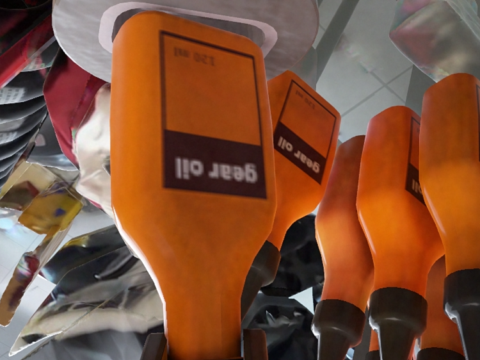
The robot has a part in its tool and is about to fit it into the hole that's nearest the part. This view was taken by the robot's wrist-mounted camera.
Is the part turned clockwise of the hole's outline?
Yes.

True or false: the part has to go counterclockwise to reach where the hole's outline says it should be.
True.

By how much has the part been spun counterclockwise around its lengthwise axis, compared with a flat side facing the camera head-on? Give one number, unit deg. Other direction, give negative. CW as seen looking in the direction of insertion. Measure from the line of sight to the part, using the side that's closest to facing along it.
-27

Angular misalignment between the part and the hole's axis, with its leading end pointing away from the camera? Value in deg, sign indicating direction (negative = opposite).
3

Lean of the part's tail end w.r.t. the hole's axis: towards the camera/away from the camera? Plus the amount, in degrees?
Towards, 3°

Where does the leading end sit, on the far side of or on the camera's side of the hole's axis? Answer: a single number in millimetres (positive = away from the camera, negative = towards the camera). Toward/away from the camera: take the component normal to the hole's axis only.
-0.7
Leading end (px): (189, 43)
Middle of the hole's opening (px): (189, 40)
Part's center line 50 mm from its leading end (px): (195, 163)
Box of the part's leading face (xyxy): [118, 8, 256, 72]
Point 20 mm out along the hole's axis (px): (191, 87)
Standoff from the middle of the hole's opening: 1.8 mm
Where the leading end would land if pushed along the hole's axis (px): (189, 39)
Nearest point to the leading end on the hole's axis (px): (189, 44)
